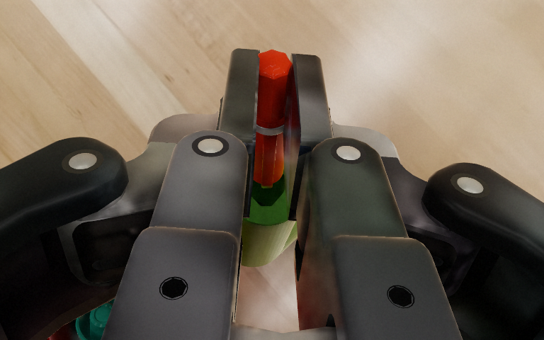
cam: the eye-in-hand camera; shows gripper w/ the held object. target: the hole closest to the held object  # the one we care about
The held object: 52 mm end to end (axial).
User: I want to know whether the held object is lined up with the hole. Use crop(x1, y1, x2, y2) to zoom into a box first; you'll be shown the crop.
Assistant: crop(180, 30, 360, 210)
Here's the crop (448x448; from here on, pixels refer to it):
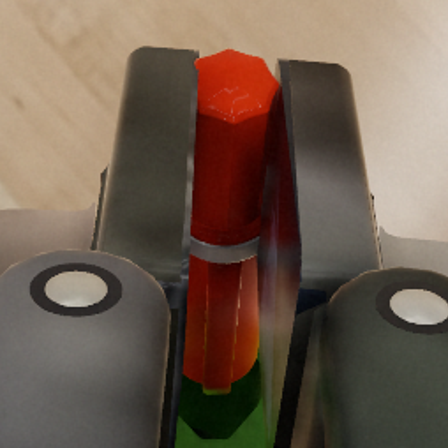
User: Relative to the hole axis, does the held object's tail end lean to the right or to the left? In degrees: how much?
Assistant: left, 5 degrees
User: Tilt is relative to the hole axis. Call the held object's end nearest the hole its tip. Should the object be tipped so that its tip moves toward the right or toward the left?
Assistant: Its tip should move toward the left.
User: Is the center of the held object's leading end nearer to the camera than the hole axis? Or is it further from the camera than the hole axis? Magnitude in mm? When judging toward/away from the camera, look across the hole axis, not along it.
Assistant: further, 4.4 mm
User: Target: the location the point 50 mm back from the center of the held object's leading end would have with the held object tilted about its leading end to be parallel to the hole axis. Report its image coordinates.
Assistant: (276, 104)
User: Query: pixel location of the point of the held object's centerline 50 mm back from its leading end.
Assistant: (231, 103)
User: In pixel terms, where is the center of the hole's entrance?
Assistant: (212, 385)
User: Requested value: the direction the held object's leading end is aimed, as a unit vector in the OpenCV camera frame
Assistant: [-0.04, 0.46, 0.89]
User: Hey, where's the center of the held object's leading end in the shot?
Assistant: (214, 352)
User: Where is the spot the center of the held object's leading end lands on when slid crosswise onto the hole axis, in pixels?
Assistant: (212, 383)
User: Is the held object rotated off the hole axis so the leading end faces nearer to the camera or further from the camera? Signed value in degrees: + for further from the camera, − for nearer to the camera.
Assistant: 1
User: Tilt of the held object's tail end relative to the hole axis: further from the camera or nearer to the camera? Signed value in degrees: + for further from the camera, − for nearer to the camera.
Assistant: -1
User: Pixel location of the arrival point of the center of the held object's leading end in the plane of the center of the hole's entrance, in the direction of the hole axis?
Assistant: (214, 354)
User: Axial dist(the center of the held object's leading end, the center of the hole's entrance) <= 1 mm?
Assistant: yes
